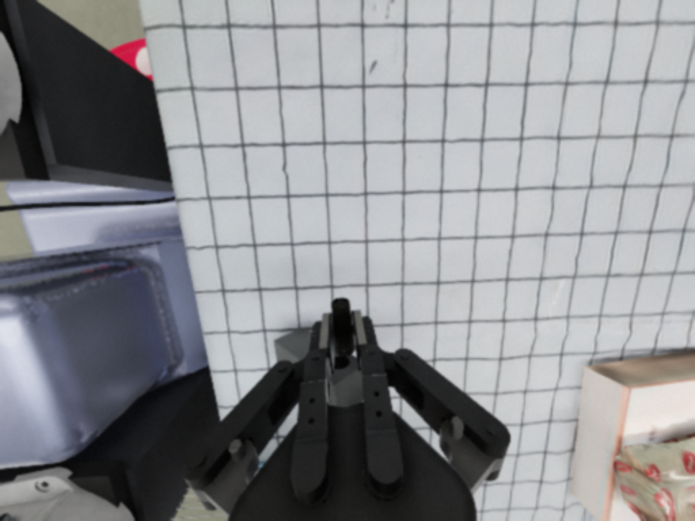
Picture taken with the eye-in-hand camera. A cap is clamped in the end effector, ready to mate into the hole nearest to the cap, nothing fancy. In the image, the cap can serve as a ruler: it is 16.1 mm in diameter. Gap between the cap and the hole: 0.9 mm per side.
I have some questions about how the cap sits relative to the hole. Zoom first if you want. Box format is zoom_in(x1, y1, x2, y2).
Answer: zoom_in(260, 280, 410, 430)
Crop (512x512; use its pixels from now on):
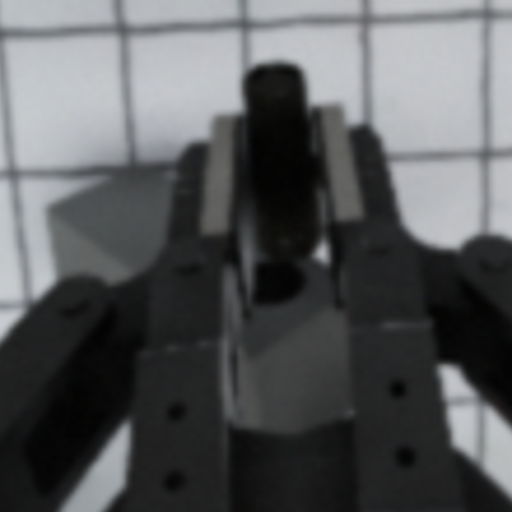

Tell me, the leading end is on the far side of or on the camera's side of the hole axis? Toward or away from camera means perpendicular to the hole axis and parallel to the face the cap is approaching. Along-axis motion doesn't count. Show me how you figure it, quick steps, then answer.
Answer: Leading end at (290, 237), hole at (269, 282)
Gap along the axis ≈ 16.0 mm
Pushed straight in, it lands at (296, 297)
Its miss has a component of 18.7 px towards the camera
Scale that way ≈ 2.6 px/mm
Offset = 18.7 / 2.6 = 7.2 mm
So: camera's side

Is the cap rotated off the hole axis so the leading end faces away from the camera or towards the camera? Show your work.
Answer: If it were straight, the cap would be seen about 58° from end-on
It's seen about 48° from end-on
Its rear end leans 58 - 48 = 10° towards the camera, so its leading end points away from the camera
So: away

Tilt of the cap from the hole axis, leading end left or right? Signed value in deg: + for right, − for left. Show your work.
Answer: Leading end at (290, 237)
30 mm back along its center line: (279, 130)
If it were straight, that would be at (280, 117)
The difference has a component of 2.4 px left
At about 4.54 px/mm, that's 2.4 / 4.54 = 0.5 mm
Its rear end leans asin(0.5 / 30) = 1° that way, so its leading end points right
So: 1

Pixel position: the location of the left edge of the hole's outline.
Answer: (232, 286)

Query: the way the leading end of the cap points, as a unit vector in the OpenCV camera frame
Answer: [0.08, 0.92, 0.38]
